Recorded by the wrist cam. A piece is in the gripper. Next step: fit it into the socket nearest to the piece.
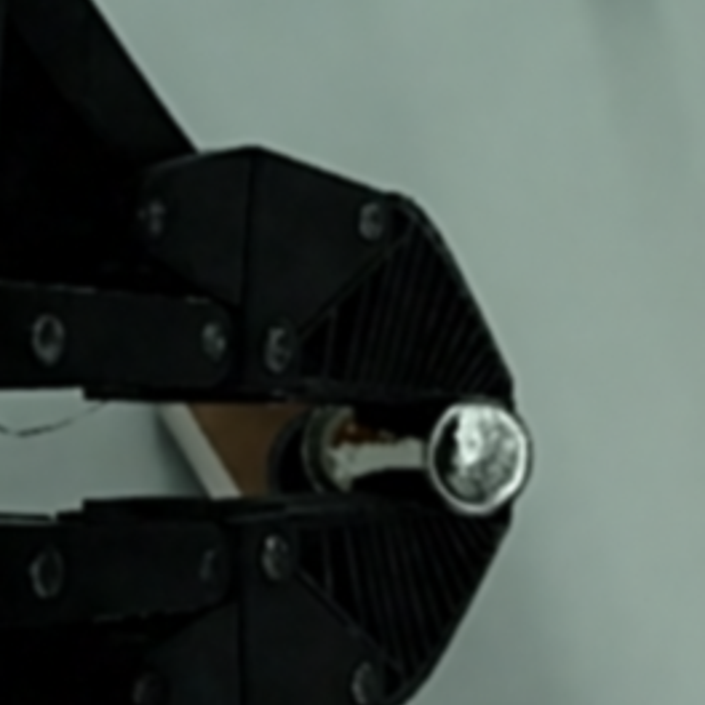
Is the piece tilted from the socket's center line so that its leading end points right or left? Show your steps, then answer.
Leading end at x=357, y=448
50 mm back along its center line: x=446, y=454
If it were straight, that would be at x=459, y=446
The difference has a component of 12.7 px left
At about 7.57 px/mm, that's 12.7 / 7.57 = 1.7 mm
Its tail end leans asin(1.7 / 50) = 2° that way, so its leading end points right
Answer: right
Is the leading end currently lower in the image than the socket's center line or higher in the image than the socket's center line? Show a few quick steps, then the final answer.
Leading end at x=357, y=448, socket at x=329, y=472
Gap along the axis ≈ 35.1 mm
Pushed straight in, it lands at x=308, y=450
Its miss has a component of 22.6 px up in the image
Scale that way ≈ 5.63 px/mm
Offset = 22.6 / 5.63 = 4.0 mm
Answer: higher
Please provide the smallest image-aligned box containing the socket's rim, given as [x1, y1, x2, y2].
[278, 418, 380, 527]
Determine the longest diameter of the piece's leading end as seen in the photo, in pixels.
117 px
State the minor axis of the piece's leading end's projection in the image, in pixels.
110 px
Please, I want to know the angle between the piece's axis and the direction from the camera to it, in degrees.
13°
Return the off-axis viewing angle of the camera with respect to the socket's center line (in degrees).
14°
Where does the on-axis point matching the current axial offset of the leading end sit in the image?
x=381, y=474
